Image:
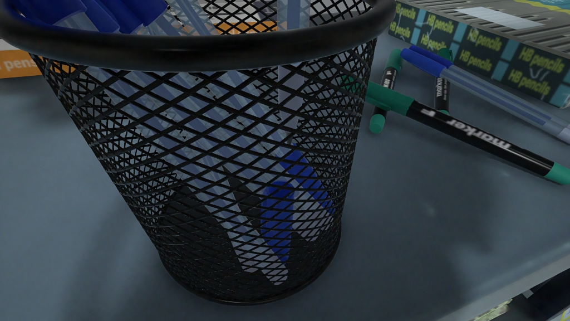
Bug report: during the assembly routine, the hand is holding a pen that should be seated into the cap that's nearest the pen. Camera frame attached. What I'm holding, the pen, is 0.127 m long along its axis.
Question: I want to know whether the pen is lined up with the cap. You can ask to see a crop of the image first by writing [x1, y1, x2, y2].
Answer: [220, 60, 400, 240]
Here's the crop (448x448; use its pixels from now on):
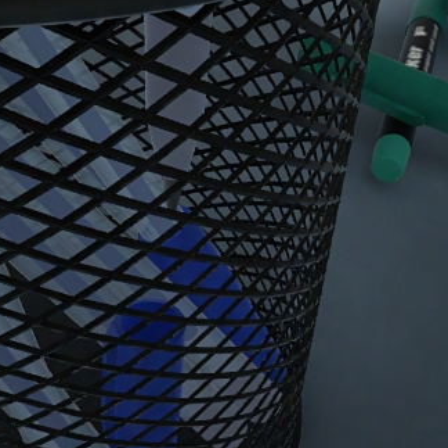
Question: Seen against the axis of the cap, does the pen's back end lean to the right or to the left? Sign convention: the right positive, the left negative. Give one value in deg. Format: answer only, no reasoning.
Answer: -1
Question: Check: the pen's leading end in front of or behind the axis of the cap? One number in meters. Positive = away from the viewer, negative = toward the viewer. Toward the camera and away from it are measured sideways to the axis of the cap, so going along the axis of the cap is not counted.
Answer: 0.0023
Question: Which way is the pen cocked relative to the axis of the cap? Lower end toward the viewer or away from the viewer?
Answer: Toward
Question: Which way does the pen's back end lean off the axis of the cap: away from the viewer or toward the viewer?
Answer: Away
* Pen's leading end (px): (171, 218)
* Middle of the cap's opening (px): (149, 321)
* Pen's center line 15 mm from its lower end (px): (175, 99)
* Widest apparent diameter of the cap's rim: 58 px
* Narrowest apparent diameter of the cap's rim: 41 px
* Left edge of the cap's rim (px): (120, 320)
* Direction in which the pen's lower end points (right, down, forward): [-0.02, 0.84, 0.55]
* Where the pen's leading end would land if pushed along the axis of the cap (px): (167, 309)
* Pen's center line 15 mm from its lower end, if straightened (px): (177, 105)
